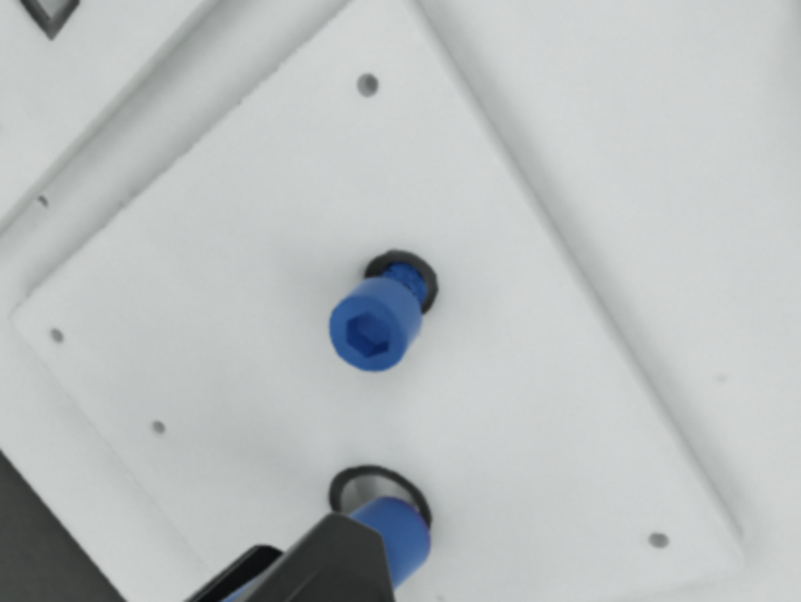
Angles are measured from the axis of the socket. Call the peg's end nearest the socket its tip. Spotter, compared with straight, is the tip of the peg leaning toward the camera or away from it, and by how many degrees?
Away from the camera, 10°
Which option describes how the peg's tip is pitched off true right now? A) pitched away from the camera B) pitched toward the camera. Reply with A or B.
A
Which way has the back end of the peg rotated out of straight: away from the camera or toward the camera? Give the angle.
Toward the camera, 10°
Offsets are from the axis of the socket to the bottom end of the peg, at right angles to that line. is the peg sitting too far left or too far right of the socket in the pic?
too far right
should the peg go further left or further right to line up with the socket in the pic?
further left
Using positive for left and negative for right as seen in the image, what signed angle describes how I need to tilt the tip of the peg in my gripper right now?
15°
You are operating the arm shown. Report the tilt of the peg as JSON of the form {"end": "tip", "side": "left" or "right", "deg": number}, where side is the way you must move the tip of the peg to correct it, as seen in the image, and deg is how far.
{"end": "tip", "side": "left", "deg": 15}
